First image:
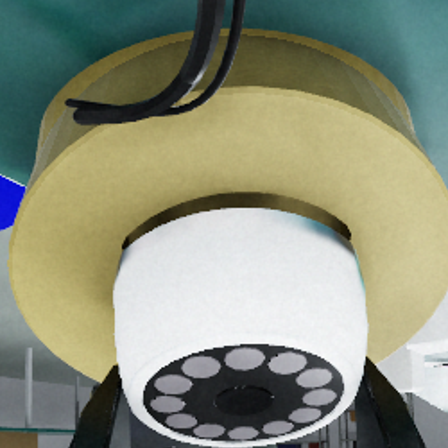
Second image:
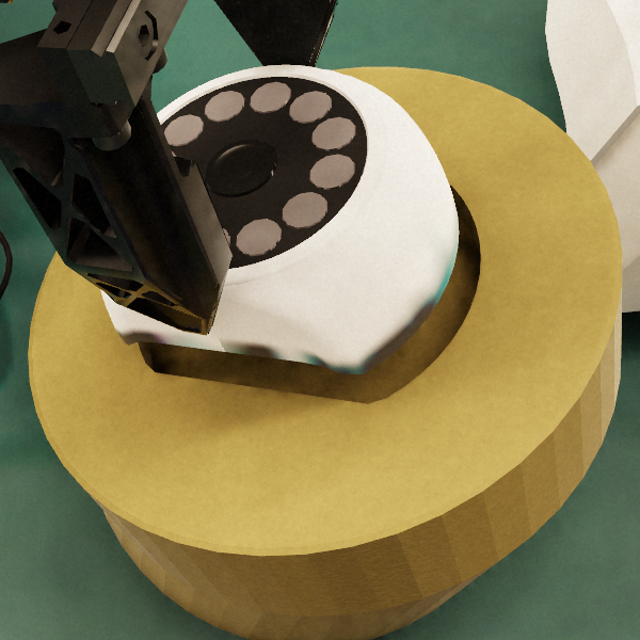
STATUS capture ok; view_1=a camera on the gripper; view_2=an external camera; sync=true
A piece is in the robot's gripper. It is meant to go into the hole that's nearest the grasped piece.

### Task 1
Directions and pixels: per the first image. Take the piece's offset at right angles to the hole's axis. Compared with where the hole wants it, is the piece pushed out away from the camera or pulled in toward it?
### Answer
Pulled in
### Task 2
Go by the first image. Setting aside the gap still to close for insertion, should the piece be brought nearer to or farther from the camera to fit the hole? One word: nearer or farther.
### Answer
farther
